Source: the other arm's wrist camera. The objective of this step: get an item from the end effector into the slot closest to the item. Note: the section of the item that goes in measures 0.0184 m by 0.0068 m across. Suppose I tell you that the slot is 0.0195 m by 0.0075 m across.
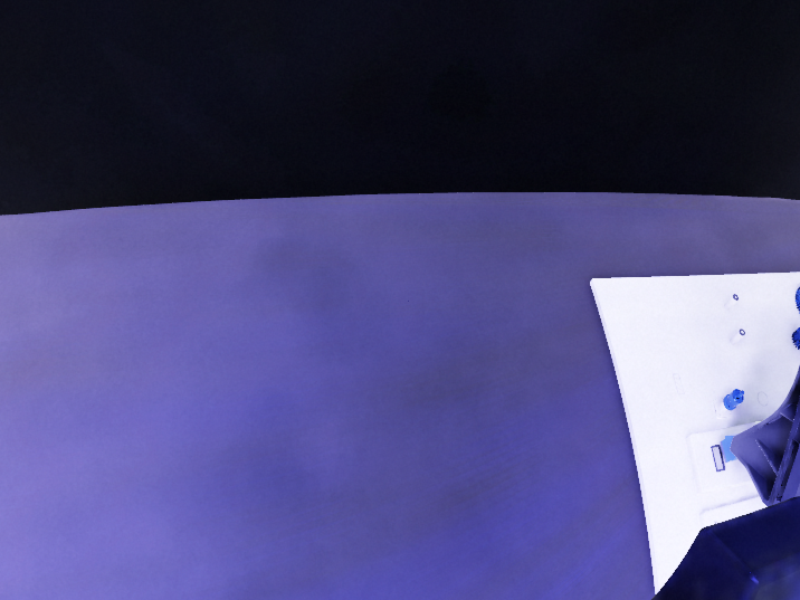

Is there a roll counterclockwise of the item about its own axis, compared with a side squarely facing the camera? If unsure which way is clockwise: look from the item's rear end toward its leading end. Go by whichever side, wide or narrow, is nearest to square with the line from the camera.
no
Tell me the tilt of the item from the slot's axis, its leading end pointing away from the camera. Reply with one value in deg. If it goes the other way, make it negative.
0
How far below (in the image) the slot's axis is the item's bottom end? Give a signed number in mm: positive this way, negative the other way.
-1
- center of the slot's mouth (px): (718, 458)
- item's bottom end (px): (725, 451)
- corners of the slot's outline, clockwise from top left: (712, 447), (718, 446), (723, 468), (717, 469)
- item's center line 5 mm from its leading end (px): (729, 449)
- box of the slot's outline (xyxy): [712, 446, 723, 469]
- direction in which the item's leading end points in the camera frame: [0.08, 0.59, 0.80]
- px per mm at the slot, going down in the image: 1.2
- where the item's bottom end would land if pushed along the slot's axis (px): (716, 457)
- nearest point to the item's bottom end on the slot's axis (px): (727, 452)
